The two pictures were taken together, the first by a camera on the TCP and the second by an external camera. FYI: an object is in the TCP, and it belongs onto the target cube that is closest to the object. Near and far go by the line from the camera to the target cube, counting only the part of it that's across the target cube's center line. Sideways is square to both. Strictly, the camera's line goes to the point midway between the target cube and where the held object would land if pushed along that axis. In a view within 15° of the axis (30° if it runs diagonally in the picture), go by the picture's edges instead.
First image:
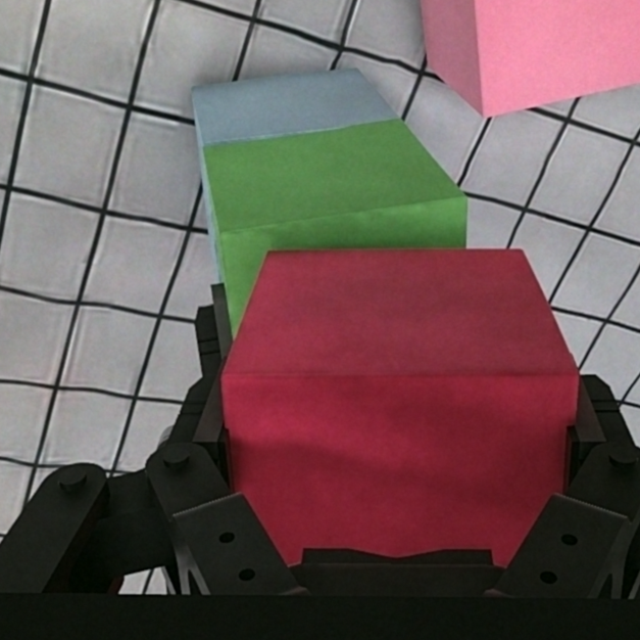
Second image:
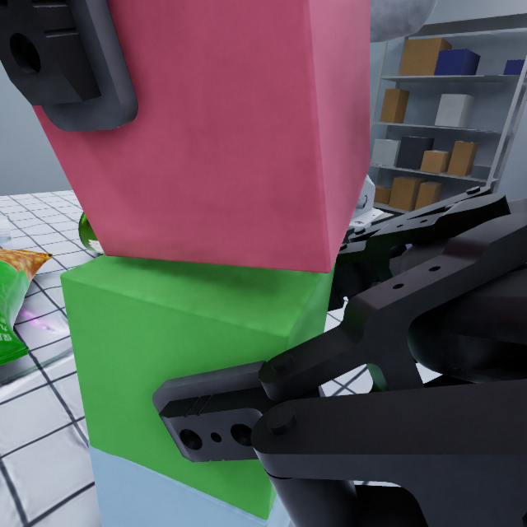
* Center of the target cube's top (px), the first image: (353,317)
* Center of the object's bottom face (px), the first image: (395,363)
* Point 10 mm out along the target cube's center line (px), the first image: (361,336)
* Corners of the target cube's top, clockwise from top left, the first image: (218,233), (470,196), (465,388), (246,429)
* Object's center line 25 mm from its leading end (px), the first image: (395,408)
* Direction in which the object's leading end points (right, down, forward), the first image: [0.05, -0.34, 0.94]
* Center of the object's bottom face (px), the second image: (251,207)
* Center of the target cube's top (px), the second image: (222,255)
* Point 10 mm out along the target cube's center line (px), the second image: (223,227)
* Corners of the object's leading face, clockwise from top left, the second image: (104,257), (212,172), (372,166), (330,277)
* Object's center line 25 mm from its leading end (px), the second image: (235,132)
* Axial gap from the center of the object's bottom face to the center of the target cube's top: 16 mm
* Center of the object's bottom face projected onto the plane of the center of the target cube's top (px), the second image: (249,251)
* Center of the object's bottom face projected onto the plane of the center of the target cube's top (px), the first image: (380,331)
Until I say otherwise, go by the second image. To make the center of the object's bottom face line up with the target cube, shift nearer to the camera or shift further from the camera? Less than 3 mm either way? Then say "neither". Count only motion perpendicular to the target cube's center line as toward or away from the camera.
Nearer
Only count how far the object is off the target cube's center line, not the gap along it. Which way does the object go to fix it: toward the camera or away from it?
Toward the camera, 5 mm.
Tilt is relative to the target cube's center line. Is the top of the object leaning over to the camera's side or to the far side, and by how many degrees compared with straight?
To the camera's side, 10 degrees.
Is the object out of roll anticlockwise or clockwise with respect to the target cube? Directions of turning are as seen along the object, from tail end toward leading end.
Clockwise
